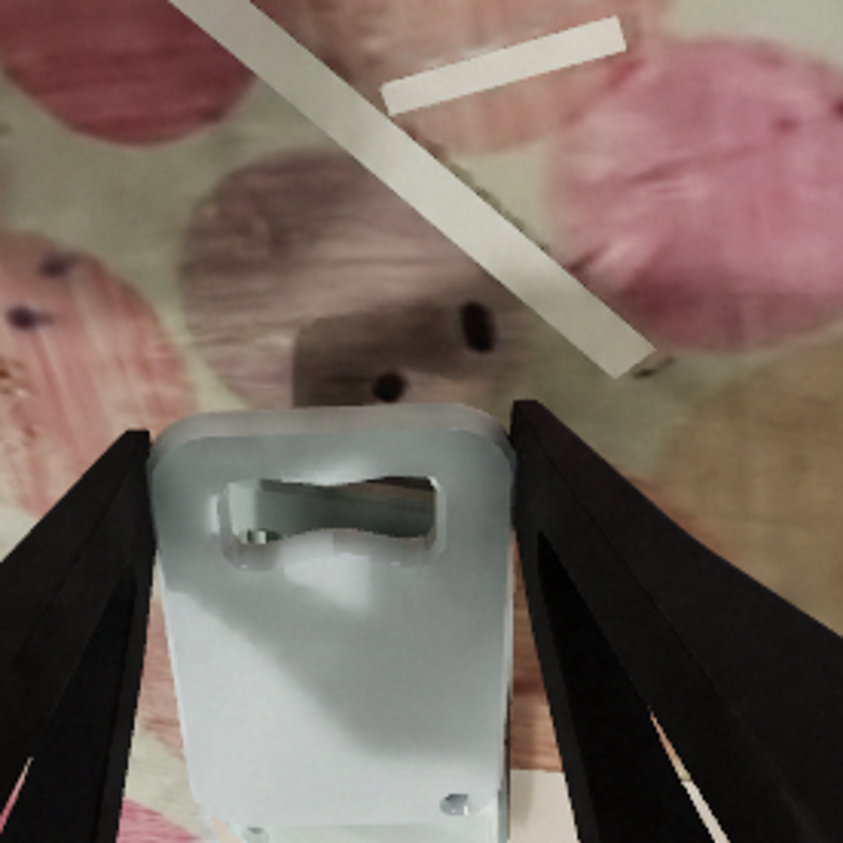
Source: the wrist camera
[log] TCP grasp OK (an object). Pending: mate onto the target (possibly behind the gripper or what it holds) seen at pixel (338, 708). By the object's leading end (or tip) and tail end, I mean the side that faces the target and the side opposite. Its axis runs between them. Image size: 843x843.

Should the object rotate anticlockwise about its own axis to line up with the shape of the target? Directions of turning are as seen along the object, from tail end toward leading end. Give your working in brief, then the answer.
Across its leading end, its midline runs from [172, 625] to [504, 616]
Matched to the target, that would run from [173, 629] to [504, 612]
So it's rolled about 2° clockwise
Answer: Yes

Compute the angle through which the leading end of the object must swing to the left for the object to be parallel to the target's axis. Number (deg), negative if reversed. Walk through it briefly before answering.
Leading end at [337, 621]
10 mm back along its center line: [340, 692]
If it were straight, that would be at [320, 689]
The difference has a component of 19.9 px to the right
At about 8.06 px/mm, that's 19.9 / 8.06 = 2.5 mm
Its tail end leans asin(2.5 / 10) = 14° that way, so its leading end points to the left
Answer: -14

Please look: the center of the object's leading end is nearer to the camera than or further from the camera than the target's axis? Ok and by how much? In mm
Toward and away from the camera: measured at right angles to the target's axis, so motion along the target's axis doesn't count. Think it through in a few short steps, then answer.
Leading end at [337, 621], target at [338, 708]
Gap along the axis ≈ 9.0 mm
Pushed straight on, it lands at [351, 567]
Its miss has a component of 137.0 px nearer to the camera
Scale that way ≈ 4.59 px/mm
Offset = 137.0 / 4.59 = 29.8 mm
Answer: Nearer, 29.8 mm

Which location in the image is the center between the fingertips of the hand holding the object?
[330, 451]

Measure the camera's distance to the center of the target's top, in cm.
16.9 cm

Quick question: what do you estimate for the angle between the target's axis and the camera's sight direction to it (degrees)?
55°

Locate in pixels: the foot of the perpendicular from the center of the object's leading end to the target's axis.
[325, 765]
